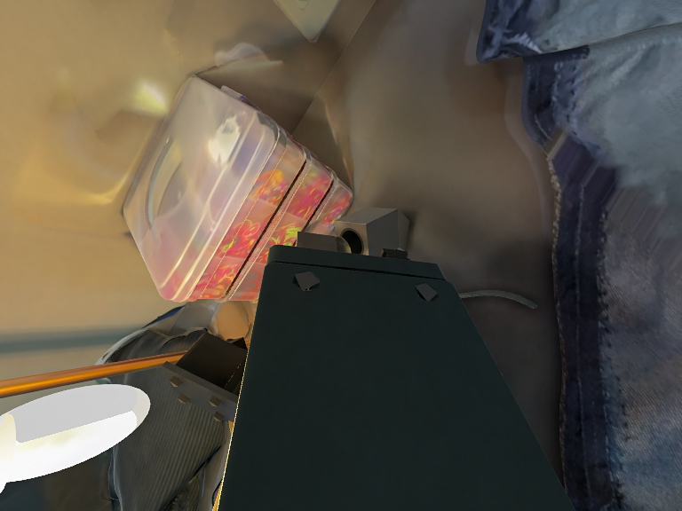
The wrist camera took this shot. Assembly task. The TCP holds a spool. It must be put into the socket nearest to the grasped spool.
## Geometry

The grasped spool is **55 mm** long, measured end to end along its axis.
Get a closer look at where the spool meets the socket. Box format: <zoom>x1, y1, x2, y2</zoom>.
<zoom>310, 190, 410, 290</zoom>
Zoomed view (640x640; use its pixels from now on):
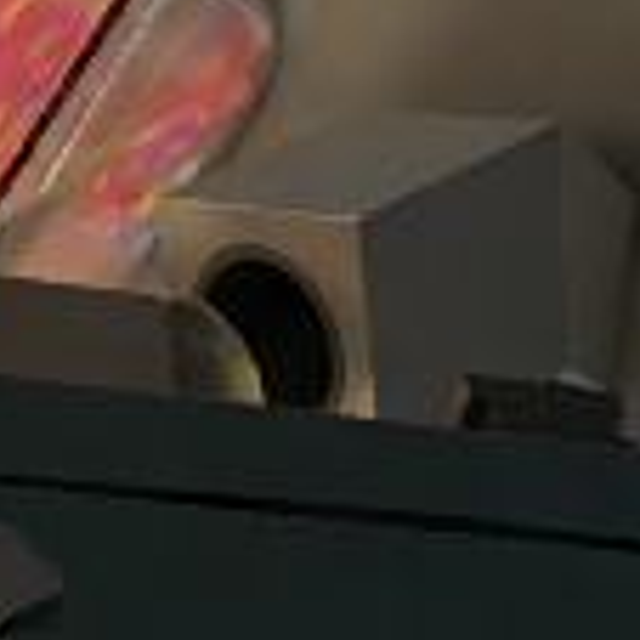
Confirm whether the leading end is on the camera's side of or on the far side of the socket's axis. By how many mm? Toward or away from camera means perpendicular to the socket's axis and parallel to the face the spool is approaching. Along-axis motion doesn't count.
5 mm to the camera's side
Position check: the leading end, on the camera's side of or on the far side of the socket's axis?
Camera's side
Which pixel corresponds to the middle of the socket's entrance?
(265, 346)
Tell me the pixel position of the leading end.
(198, 381)
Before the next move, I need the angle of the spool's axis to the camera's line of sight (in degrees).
49
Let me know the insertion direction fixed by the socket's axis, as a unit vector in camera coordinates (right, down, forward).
[0.65, -0.37, 0.66]
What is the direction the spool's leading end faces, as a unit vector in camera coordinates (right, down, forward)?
[0.66, -0.38, 0.64]
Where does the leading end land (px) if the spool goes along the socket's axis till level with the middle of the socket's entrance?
(292, 330)
